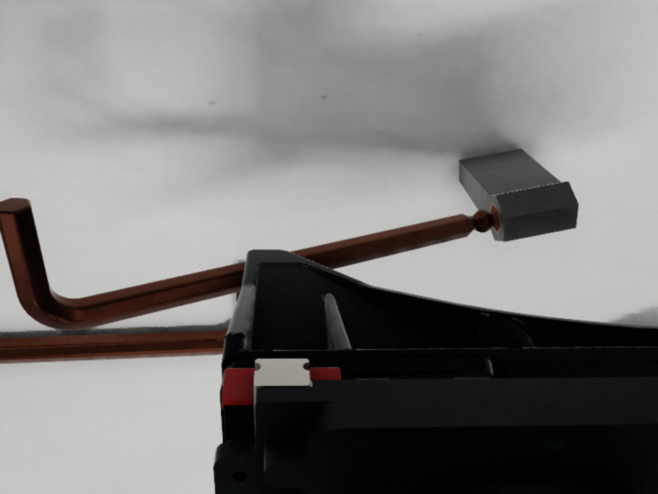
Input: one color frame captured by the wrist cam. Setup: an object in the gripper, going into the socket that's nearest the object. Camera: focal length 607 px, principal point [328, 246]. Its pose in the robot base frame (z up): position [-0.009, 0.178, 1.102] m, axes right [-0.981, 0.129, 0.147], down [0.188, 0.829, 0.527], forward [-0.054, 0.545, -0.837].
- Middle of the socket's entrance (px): [495, 218]
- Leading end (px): [490, 219]
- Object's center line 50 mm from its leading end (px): [378, 244]
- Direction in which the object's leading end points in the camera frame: [0.89, -0.19, 0.42]
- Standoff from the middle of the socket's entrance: 1.6 mm
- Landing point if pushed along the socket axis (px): [495, 218]
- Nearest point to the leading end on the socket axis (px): [490, 219]
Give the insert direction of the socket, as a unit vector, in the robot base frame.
[-1.00, 0.00, 0.00]
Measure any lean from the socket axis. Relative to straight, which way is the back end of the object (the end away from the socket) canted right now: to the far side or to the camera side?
Camera side
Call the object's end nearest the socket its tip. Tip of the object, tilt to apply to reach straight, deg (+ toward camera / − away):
21.8°
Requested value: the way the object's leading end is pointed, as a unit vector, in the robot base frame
[-0.93, 0.18, -0.32]
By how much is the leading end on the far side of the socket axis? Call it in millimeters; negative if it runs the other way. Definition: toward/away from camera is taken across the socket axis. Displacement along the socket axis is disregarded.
+0.2
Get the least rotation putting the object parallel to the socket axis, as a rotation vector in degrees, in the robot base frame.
[0, 19, 11]
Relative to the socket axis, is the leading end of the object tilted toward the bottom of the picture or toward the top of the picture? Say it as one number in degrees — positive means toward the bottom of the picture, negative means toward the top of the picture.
-1.4
